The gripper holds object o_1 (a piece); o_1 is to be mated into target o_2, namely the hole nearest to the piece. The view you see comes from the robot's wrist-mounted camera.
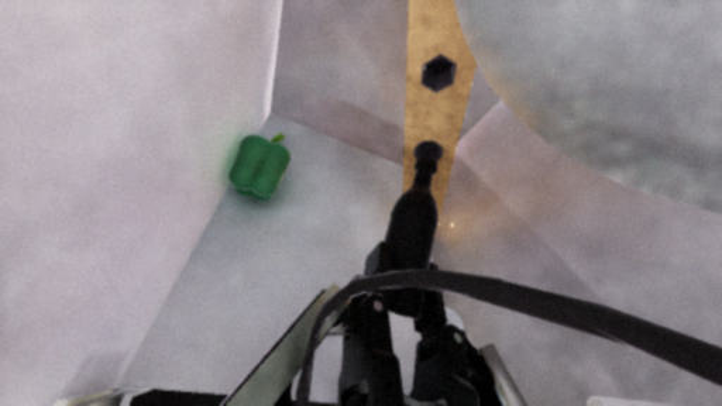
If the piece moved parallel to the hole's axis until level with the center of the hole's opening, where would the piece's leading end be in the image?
(427, 152)

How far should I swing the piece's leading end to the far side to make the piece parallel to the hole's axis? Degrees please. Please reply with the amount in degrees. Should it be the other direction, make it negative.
14

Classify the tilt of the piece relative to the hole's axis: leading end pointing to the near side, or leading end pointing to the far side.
near side

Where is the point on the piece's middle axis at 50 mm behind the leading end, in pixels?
(412, 222)

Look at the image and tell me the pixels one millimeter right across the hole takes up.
1.3

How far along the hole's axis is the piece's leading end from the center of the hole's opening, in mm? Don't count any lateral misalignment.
13.0 mm

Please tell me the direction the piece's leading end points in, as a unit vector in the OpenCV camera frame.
[0.29, -0.88, 0.38]

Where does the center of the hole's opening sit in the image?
(428, 152)

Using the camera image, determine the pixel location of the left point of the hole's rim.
(415, 152)

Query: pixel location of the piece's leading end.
(426, 162)

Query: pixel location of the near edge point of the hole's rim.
(429, 141)

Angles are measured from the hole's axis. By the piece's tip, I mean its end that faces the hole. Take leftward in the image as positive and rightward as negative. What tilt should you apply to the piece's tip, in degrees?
6°

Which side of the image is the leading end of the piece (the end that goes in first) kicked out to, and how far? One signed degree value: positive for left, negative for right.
-6°
